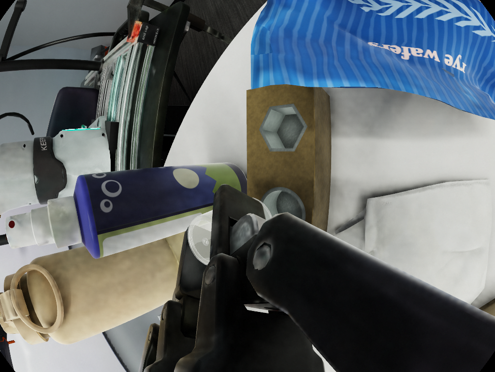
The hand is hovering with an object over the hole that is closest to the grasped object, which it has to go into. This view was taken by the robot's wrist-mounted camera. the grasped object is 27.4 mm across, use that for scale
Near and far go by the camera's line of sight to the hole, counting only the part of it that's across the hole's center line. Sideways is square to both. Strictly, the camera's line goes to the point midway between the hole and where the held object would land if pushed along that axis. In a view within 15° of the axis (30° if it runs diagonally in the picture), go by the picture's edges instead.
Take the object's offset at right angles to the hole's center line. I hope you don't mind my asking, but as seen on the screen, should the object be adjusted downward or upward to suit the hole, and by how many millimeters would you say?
Downward, 2 mm

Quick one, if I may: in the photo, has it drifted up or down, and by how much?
Up, 2 mm

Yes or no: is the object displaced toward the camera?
No

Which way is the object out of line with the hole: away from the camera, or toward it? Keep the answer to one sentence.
It is out of line away from the camera.

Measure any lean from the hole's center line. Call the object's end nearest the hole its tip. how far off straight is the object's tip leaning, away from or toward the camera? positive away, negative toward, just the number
+6°
